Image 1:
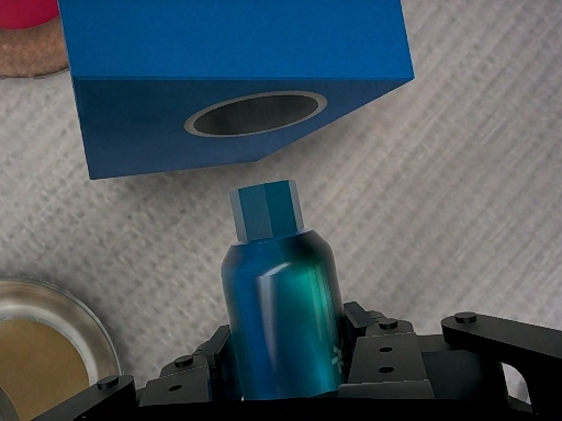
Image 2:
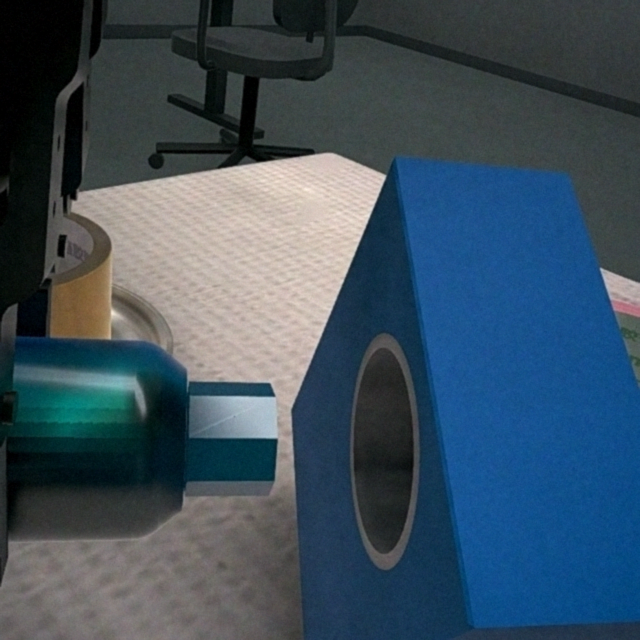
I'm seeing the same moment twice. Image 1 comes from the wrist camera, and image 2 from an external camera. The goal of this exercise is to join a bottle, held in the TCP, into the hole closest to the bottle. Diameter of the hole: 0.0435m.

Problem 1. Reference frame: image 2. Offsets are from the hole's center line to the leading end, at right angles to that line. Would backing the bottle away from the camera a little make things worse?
Yes
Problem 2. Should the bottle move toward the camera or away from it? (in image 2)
toward
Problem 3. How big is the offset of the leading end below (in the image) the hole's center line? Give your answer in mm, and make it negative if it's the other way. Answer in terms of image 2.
-1.7
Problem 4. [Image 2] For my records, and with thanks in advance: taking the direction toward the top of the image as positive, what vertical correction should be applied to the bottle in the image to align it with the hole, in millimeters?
-1.7 mm
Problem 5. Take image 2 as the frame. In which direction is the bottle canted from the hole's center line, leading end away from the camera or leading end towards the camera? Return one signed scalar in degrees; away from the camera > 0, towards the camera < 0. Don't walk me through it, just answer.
0
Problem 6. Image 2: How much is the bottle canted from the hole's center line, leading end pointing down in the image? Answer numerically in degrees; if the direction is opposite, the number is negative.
0
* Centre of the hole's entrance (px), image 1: (256,117)
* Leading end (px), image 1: (262,185)
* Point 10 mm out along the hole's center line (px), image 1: (261,146)
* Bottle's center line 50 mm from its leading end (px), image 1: (288,326)
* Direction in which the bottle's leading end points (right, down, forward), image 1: [-0.18, -0.98, -0.01]
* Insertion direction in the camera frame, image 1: [-0.18, -0.98, 0.00]
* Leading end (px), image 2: (269,438)
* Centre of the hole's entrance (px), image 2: (379,448)
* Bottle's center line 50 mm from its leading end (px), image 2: (17,437)
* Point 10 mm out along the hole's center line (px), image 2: (334,447)
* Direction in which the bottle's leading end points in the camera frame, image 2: [0.98, 0.04, 0.21]
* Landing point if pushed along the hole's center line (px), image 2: (377,440)
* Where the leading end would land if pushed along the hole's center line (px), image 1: (249,118)
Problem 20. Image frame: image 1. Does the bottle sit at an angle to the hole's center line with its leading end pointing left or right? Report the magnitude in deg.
0°
